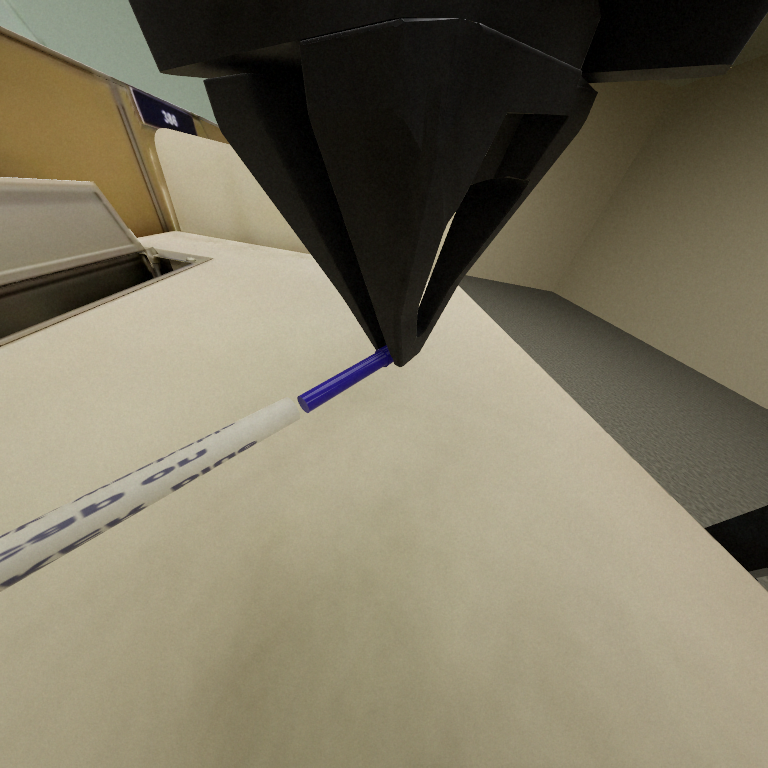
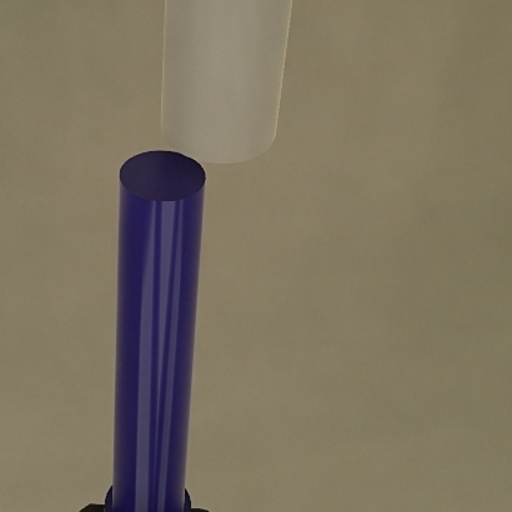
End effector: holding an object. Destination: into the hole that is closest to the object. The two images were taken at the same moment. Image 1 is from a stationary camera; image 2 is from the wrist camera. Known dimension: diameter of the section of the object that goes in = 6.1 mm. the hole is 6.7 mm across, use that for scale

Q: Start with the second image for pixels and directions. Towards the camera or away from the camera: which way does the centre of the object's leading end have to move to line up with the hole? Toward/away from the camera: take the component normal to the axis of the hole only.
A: away
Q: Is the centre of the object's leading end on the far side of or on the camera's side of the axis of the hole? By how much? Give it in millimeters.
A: camera's side, 3.8 mm
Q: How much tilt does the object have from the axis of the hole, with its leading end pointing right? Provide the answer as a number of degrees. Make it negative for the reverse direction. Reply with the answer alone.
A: 0
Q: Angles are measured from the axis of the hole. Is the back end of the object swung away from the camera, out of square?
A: No
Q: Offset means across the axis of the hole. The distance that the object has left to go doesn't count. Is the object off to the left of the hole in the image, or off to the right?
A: It's off to the left.
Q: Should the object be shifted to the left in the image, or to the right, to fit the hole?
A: It should be shifted to the right.
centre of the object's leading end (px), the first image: x=303, y=404
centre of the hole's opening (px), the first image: x=292, y=408
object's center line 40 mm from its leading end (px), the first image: x=387, y=355
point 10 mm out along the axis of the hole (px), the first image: x=318, y=394
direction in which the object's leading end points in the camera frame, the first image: [-0.65, 0.45, -0.62]
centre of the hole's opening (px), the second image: x=218, y=127
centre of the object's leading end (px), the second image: x=162, y=175
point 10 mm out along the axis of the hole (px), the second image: x=209, y=230
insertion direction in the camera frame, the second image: [0.03, -0.76, -0.64]
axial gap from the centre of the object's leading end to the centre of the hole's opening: 1.6 mm
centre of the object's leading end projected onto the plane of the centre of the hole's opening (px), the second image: x=163, y=157
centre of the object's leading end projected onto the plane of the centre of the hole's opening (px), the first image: x=298, y=407
